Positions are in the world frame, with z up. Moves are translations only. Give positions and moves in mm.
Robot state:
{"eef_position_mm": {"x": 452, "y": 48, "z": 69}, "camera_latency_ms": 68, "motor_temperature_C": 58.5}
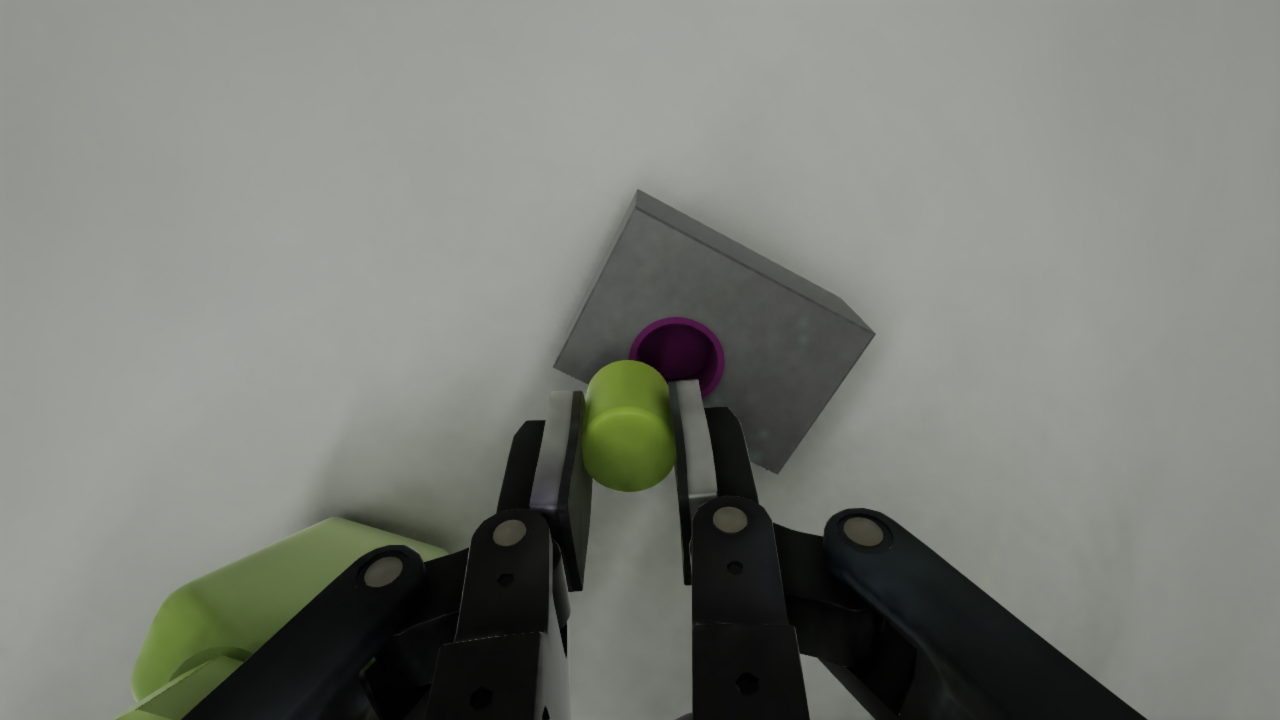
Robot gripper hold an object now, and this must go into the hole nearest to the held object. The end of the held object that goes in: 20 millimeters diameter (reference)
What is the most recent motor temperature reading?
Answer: 58.5 C
